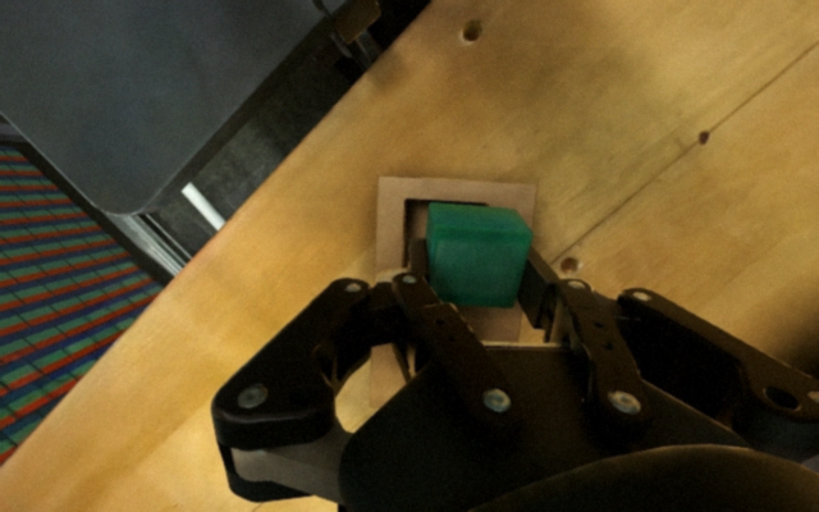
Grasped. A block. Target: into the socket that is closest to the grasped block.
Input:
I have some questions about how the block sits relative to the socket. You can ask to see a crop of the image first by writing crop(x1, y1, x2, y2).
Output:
crop(340, 120, 570, 350)
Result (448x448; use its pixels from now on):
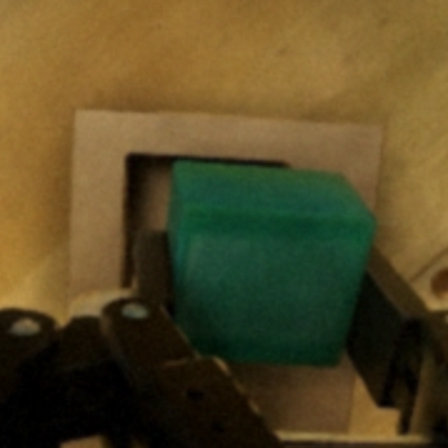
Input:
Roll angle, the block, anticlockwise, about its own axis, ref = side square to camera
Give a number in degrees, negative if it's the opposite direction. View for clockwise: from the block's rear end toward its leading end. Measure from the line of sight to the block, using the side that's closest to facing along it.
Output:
-27
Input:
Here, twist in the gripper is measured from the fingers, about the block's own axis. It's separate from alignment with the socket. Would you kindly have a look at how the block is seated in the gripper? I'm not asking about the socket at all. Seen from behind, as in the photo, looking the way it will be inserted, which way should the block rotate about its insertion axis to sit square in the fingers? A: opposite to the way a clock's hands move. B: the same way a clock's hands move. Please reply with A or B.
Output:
A
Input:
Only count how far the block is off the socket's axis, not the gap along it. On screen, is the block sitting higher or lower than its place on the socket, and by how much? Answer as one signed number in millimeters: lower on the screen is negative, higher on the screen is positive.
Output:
+1.1 mm
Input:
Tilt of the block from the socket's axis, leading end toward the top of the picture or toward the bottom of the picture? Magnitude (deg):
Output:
16° up
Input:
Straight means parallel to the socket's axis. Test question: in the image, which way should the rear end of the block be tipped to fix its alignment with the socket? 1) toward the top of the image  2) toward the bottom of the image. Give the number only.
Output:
1
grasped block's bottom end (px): (246, 237)
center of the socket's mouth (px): (202, 234)
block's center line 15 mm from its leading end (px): (257, 267)
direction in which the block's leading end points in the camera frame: [-0.03, -0.47, 0.88]
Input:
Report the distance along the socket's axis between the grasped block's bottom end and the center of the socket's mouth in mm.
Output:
Hard to tell from nearly end-on: about 5 to 24 mm. A side view would help.
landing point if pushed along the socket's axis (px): (242, 230)
